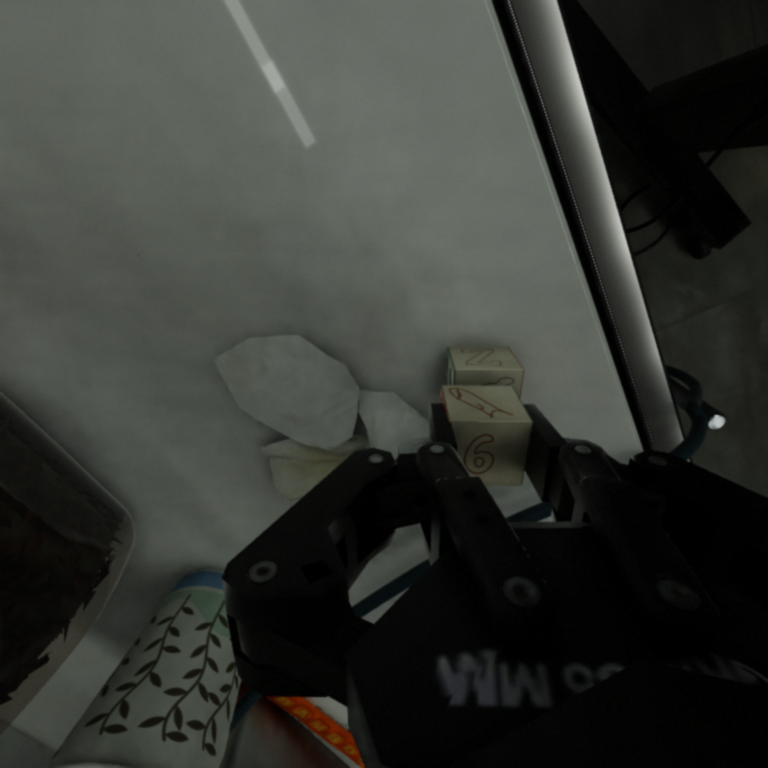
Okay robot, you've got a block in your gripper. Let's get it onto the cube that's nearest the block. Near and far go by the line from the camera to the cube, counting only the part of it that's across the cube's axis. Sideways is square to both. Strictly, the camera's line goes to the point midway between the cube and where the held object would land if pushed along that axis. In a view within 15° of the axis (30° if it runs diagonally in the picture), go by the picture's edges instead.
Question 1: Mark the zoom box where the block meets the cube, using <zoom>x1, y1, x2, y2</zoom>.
<zoom>390, 300, 560, 470</zoom>
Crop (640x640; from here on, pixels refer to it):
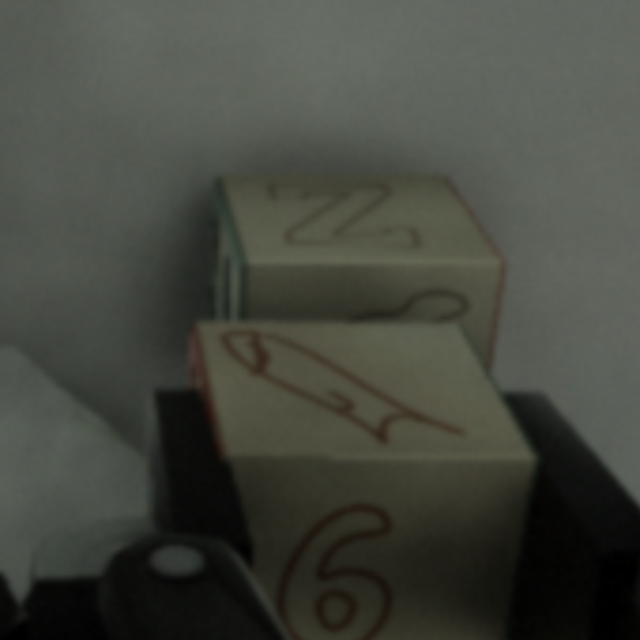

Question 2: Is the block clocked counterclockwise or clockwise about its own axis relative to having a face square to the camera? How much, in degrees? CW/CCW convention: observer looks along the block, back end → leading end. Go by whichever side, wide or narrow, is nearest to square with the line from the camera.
clockwise, 20 degrees

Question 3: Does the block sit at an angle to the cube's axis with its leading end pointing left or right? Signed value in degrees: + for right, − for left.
0

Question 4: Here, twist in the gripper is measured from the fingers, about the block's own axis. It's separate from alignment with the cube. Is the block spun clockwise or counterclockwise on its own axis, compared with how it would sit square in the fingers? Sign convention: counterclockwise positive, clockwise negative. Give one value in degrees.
0

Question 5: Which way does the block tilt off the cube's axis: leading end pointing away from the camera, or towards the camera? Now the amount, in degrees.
0 degrees

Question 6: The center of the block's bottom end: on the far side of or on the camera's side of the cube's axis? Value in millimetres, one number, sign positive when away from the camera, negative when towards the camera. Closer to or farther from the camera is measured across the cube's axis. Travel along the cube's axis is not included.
1

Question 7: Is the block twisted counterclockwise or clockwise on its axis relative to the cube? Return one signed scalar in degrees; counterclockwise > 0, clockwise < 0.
0

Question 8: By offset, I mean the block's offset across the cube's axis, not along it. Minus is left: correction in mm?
8 mm

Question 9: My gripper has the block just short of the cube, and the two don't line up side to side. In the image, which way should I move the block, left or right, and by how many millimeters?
Right, 8 mm

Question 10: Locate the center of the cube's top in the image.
(362, 375)

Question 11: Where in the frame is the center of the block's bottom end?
(314, 433)

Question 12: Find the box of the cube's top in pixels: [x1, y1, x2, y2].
[227, 261, 509, 481]

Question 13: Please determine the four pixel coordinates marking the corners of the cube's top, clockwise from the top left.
(241, 261), (509, 261), (476, 481), (227, 480)

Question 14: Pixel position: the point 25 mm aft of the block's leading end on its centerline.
(355, 557)

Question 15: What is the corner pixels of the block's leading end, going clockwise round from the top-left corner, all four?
(191, 319), (462, 321), (430, 539), (178, 537)

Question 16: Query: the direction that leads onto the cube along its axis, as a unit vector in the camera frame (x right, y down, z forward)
[0.03, -0.43, 0.90]

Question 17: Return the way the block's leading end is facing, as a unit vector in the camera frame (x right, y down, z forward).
[0.03, -0.44, 0.90]

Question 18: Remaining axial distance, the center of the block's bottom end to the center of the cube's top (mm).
7 mm

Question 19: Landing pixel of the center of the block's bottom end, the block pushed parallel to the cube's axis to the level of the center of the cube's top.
(305, 404)

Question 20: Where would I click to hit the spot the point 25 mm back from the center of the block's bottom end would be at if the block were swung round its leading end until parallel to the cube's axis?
(354, 556)
